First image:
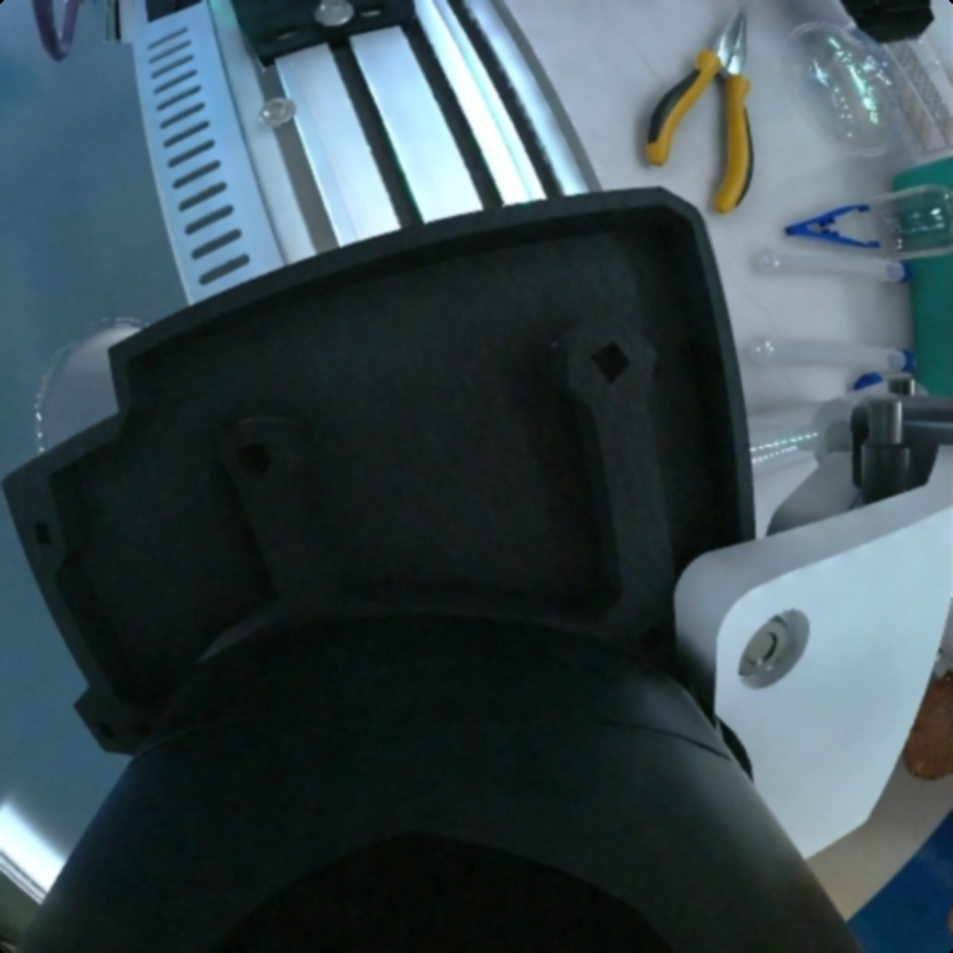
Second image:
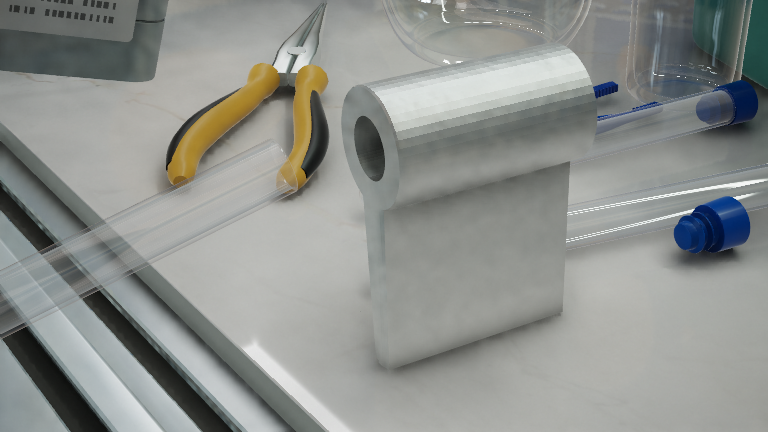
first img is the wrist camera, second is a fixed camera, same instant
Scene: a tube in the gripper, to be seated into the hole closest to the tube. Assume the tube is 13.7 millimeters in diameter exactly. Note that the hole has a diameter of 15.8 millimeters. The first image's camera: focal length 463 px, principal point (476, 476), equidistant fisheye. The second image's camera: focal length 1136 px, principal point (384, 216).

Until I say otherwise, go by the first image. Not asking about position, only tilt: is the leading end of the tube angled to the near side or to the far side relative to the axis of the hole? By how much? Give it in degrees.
13° to the near side
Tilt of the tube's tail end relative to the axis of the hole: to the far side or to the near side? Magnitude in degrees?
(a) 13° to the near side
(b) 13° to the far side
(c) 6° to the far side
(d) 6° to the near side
b
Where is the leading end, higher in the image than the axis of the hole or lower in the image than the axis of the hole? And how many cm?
0.53 cm higher
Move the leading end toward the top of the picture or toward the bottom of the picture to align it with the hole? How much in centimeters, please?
0.53 cm down
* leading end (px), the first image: (806, 440)
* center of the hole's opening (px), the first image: (841, 442)
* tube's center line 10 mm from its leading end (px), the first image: (782, 447)
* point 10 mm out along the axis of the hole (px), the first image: (826, 449)
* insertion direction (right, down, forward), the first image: [0.95, -0.26, 0.16]
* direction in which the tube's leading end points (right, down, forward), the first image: [0.97, -0.23, -0.07]
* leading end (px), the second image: (283, 164)
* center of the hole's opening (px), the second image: (369, 148)
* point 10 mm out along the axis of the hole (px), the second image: (330, 158)
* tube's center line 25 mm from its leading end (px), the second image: (187, 212)
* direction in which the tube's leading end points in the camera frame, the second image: [0.85, -0.44, 0.30]
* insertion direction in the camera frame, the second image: [0.88, -0.24, 0.40]
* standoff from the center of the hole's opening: 1.98 cm
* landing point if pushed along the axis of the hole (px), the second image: (359, 146)
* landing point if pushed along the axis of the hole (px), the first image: (838, 427)
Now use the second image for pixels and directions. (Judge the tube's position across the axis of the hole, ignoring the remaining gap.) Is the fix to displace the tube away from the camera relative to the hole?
No
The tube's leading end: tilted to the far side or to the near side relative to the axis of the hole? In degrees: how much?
5° to the near side
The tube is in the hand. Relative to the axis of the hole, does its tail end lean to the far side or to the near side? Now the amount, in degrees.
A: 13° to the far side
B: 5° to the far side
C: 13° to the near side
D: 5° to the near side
B
